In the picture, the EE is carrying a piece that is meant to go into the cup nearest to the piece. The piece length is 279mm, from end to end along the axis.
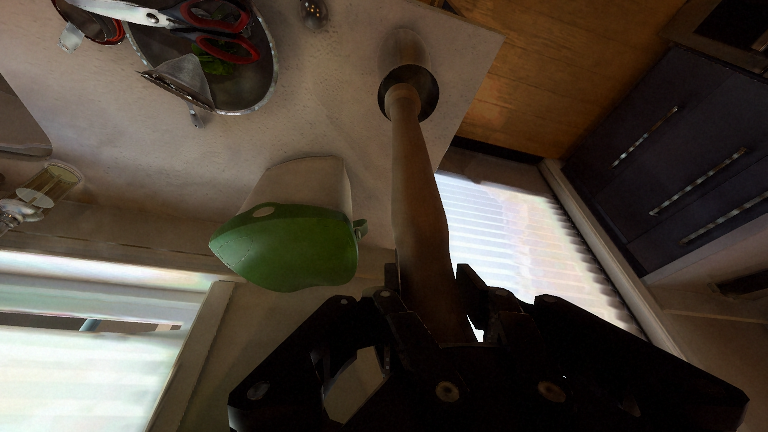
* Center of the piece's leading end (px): [401, 99]
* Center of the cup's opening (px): [408, 97]
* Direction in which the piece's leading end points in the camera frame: [-0.02, -0.75, 0.66]
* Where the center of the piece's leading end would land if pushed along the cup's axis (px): [399, 85]
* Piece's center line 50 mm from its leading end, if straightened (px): [404, 121]
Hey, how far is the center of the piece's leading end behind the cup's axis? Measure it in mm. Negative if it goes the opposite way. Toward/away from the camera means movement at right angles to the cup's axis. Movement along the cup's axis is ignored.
-17.3
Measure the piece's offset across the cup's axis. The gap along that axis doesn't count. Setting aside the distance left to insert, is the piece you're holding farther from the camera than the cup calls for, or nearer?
Nearer
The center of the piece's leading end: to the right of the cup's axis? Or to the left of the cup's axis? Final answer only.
Left
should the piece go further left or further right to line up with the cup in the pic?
further right
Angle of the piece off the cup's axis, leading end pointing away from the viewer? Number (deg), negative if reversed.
-1
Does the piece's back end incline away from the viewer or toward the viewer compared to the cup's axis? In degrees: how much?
Away, 1 degree
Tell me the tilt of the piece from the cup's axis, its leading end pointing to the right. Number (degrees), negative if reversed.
0
